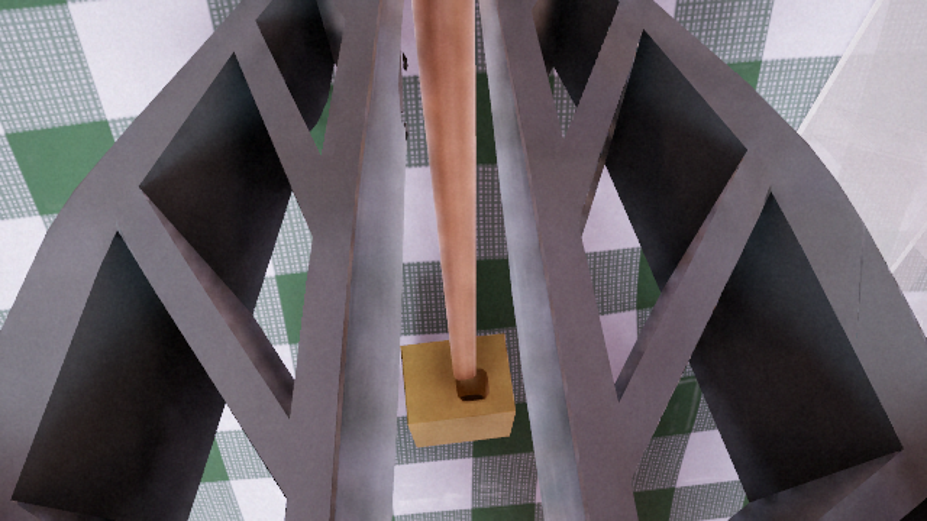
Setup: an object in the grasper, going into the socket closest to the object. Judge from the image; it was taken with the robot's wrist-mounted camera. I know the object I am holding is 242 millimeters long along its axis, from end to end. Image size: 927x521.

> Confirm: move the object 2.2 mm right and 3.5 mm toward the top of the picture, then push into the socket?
Not yet. That move goes the wrong way. Move the object 2.2 mm right and 3.5 mm toward the bottom of the picture. Then guide it straight in.
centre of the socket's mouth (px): (472, 384)
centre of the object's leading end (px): (464, 369)
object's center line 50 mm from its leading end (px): (460, 310)
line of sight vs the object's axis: 14 degrees
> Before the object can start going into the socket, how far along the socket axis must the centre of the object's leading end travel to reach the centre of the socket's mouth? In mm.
Can't tell exactly from nearly end-on: roughly 0 to 15 mm. A side view would help.
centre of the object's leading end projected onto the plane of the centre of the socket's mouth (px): (464, 372)
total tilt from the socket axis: 0 degrees
